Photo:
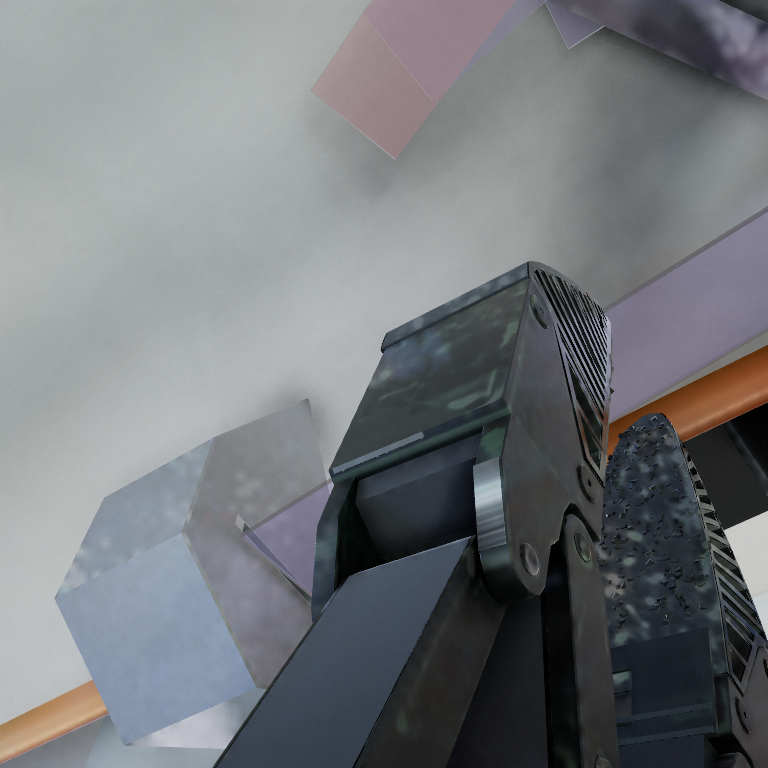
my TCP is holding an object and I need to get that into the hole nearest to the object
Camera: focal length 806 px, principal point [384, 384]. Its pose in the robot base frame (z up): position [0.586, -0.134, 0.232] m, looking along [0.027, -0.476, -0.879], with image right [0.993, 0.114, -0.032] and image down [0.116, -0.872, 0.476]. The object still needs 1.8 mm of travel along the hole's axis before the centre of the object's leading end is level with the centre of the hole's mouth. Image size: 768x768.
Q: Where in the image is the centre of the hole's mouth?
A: [279, 566]
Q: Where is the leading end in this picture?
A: [278, 567]
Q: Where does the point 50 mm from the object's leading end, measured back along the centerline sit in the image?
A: [453, 461]
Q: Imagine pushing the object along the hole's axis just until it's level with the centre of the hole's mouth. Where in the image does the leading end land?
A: [272, 570]
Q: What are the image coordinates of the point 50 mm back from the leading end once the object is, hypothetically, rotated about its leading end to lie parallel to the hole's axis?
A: [459, 479]
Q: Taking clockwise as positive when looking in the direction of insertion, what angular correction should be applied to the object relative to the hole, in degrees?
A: 9°
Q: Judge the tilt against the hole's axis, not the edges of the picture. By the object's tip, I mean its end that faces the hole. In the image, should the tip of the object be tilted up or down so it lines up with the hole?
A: up
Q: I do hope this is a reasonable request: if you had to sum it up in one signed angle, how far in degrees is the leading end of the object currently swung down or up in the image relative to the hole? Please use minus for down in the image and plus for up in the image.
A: -5°
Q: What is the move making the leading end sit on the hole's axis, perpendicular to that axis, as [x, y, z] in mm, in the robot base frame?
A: [1.4, -1.8, -3.7]
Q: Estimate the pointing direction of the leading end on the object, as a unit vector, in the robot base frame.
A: [-0.75, -0.65, 0.10]
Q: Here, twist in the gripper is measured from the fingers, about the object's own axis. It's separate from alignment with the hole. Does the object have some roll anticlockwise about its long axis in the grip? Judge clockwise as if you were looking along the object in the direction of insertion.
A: Yes
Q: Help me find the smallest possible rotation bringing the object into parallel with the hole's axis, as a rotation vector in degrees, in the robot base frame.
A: [4, -4, -2]
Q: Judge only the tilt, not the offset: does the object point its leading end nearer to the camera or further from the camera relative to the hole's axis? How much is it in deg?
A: Nearer, 4°
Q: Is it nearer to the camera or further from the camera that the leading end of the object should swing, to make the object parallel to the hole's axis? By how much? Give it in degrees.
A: Further, 4°
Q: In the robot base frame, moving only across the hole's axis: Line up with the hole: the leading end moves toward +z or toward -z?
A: -z
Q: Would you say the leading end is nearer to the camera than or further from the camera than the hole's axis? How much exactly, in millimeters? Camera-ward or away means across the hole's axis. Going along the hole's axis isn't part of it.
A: Nearer, 4 mm
